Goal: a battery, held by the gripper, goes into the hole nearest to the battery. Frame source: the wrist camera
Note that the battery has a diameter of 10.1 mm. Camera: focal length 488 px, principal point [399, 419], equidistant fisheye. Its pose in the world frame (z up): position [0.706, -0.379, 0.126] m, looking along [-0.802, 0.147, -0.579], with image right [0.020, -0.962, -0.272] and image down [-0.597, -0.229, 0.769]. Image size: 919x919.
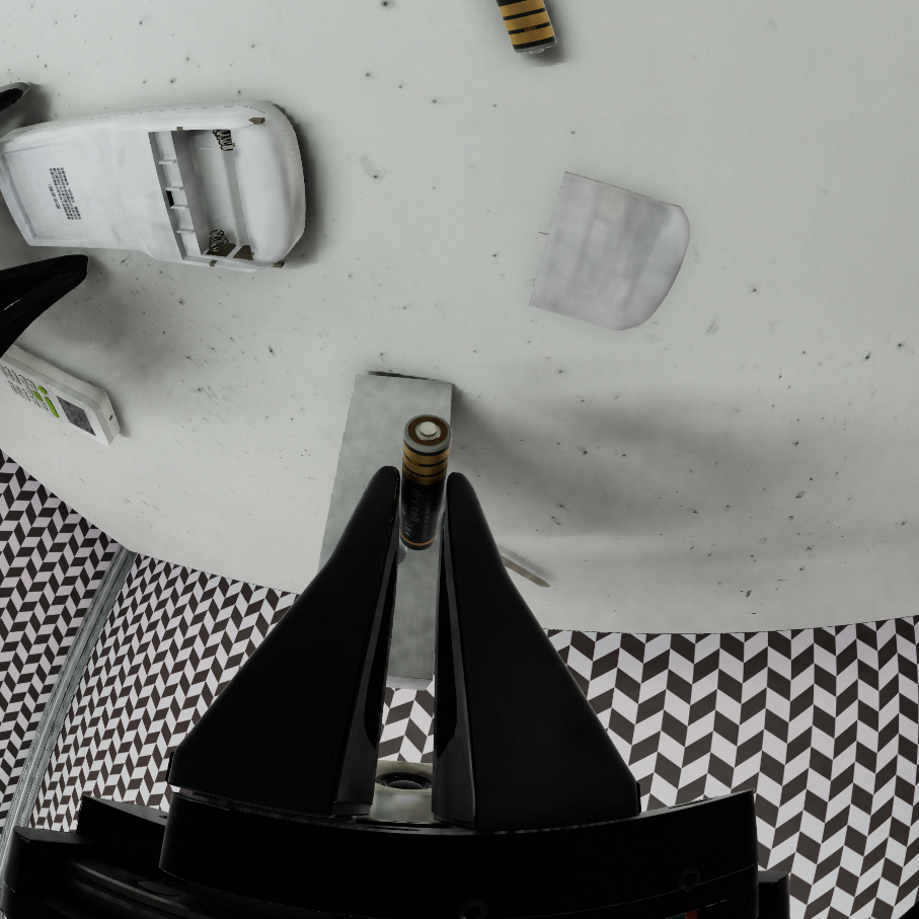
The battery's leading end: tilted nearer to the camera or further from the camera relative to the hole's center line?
nearer

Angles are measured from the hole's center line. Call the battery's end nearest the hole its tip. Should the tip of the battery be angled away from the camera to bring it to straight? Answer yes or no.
yes

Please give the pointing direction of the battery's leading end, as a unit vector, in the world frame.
[-0.99, -0.04, 0.13]

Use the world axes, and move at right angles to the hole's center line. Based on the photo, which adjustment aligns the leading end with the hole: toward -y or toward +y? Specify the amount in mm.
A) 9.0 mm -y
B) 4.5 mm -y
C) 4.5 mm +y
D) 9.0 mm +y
D

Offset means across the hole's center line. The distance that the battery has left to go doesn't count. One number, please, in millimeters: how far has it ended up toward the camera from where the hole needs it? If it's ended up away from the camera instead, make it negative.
+2.9 mm

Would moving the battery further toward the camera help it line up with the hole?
No

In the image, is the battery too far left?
No

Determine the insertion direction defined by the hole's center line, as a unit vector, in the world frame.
[-1.00, 0.00, 0.00]

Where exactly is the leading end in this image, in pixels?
[417, 536]

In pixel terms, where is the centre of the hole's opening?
[387, 549]

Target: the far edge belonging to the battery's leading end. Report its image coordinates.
[418, 521]

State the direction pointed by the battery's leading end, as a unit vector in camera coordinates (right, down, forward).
[-0.02, 0.70, 0.71]

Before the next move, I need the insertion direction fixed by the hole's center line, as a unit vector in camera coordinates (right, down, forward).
[-0.02, 0.60, 0.80]

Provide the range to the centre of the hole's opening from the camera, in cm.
15.3 cm

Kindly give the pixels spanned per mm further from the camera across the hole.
3.0

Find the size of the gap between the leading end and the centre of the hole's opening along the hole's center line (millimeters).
18.3 mm

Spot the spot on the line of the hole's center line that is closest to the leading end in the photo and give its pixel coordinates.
[387, 525]

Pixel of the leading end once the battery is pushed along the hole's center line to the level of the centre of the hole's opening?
[414, 559]

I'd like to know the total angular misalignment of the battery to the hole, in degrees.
8°
